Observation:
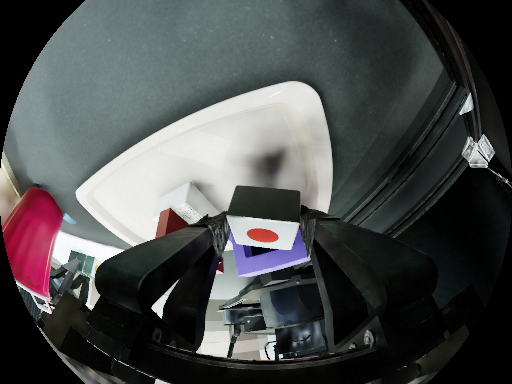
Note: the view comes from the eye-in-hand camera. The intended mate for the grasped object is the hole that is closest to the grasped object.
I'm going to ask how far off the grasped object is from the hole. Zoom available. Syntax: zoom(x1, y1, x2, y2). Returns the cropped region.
zoom(220, 180, 320, 280)
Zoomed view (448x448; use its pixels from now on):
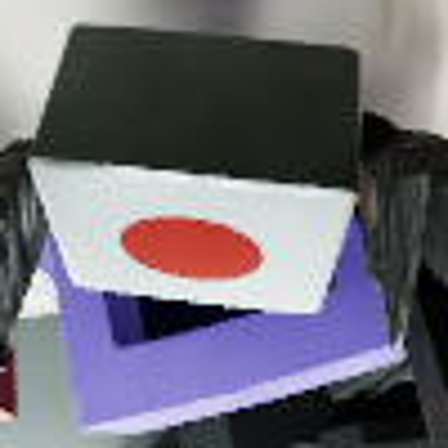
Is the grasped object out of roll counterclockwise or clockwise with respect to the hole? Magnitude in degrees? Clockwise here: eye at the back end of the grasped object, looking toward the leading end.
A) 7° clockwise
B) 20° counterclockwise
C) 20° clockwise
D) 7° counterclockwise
C
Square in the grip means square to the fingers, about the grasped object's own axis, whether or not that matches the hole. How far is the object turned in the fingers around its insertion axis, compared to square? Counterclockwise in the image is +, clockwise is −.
-8°
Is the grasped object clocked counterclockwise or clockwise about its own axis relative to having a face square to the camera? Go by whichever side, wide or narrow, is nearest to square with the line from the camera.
clockwise
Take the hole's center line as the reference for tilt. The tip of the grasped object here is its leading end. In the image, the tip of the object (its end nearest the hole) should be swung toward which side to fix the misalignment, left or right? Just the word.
right
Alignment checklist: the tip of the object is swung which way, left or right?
left
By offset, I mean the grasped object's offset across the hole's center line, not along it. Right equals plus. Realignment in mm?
-1.9 mm
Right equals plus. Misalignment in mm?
1.9 mm
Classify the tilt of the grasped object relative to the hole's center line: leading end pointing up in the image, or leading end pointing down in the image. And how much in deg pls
down, 13°
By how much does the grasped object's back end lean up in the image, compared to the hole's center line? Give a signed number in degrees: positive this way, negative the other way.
13
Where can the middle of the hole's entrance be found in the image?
(208, 260)
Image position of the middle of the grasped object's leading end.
(203, 243)
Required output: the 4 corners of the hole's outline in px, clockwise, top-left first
(90, 233), (299, 168), (336, 288), (114, 351)
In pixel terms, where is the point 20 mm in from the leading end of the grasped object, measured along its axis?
(199, 175)
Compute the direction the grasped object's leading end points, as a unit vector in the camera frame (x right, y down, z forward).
[0.07, 0.65, 0.76]
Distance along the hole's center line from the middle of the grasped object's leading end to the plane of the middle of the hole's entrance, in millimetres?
Can't tell exactly at this size: probably 7 to 22 mm. A closer look would help.
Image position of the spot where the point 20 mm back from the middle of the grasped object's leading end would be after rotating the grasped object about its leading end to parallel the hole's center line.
(169, 208)
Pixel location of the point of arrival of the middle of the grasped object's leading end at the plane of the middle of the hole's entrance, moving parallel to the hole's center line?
(219, 260)
